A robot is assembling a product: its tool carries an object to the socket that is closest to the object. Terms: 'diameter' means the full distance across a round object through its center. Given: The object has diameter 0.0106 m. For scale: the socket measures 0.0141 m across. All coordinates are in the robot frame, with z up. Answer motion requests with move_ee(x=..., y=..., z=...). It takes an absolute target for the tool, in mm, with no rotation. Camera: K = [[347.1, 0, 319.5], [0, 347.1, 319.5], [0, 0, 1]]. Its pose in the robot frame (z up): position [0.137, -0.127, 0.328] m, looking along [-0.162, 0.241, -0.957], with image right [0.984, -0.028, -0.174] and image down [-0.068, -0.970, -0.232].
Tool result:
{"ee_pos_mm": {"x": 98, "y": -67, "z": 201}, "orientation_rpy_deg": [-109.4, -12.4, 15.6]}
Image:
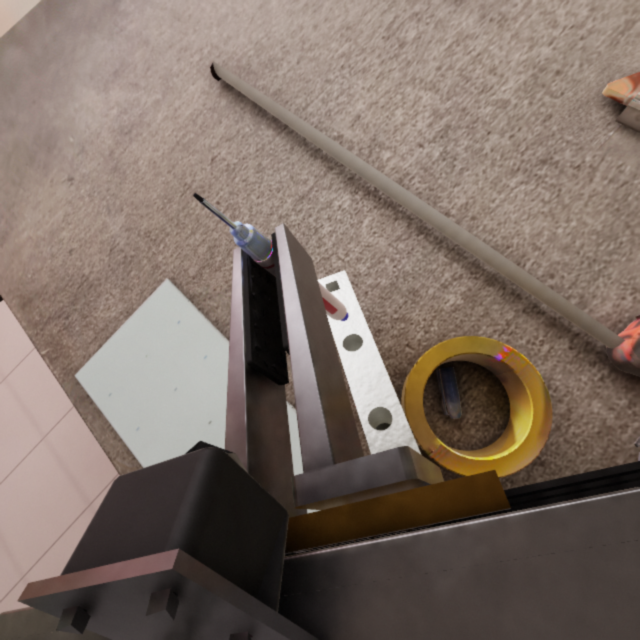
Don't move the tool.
move_ee(x=98, y=-67, z=201)

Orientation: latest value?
[-109.4, -12.4, 15.6]

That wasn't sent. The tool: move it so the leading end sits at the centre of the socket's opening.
move_ee(x=100, y=-79, z=173)
